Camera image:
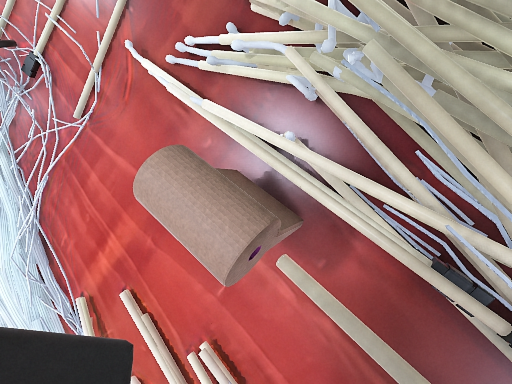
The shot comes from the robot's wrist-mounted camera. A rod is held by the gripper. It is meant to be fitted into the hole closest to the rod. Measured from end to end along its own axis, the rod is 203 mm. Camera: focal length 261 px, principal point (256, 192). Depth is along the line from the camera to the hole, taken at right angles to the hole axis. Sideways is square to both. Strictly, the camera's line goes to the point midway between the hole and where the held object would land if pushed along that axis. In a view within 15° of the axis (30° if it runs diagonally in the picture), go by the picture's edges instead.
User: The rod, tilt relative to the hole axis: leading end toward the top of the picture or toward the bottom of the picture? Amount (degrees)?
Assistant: up, 3°
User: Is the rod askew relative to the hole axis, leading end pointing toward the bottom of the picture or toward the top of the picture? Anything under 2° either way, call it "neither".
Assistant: up
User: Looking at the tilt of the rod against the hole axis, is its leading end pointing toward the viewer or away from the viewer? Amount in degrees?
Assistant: away, 15°
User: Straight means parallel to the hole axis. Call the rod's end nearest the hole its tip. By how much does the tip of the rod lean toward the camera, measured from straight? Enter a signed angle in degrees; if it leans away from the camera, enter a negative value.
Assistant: -15°
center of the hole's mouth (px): (254, 253)
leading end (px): (281, 260)
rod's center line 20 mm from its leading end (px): (330, 305)
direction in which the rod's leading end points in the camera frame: [-0.64, -0.50, 0.58]
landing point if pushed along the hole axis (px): (261, 243)
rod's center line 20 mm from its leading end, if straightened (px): (332, 303)
